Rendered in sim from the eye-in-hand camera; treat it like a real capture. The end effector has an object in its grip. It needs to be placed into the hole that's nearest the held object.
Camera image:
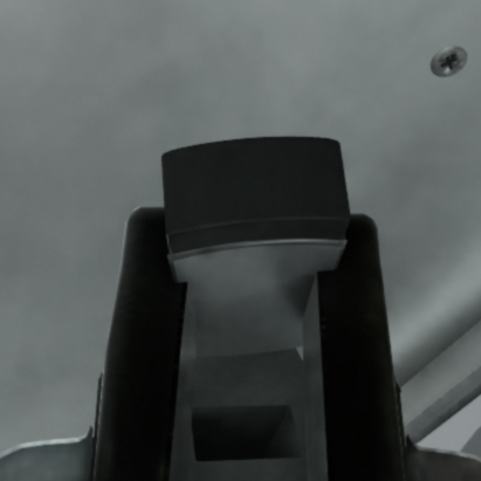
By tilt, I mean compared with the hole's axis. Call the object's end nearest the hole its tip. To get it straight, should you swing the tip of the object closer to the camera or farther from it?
closer

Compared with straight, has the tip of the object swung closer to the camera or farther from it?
farther

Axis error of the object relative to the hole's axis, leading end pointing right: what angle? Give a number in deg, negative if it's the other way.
+3

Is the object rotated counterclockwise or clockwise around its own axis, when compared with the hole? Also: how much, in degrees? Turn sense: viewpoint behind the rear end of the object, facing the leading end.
1 degree clockwise

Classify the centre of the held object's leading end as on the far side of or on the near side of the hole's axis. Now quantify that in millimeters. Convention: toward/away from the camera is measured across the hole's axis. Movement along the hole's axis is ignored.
3 mm to the far side

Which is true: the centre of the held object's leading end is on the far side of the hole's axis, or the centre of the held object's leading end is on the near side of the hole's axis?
far side

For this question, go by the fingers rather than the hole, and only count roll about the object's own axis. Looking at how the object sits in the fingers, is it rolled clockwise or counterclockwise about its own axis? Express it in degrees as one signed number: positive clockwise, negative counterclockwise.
-7

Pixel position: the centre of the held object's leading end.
(246, 325)

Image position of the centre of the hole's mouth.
(245, 432)

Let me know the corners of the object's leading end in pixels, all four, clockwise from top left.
(194, 300), (292, 292), (299, 350), (198, 359)

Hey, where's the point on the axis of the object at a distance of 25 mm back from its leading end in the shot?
(249, 277)

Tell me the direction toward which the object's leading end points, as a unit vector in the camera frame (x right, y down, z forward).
[-0.04, 0.38, 0.93]

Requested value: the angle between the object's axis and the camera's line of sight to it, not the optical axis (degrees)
13

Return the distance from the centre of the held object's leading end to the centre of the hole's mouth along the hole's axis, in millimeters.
23

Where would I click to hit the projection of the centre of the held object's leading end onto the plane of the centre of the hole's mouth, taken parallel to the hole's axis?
(214, 403)

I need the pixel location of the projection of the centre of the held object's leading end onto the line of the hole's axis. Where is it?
(281, 355)
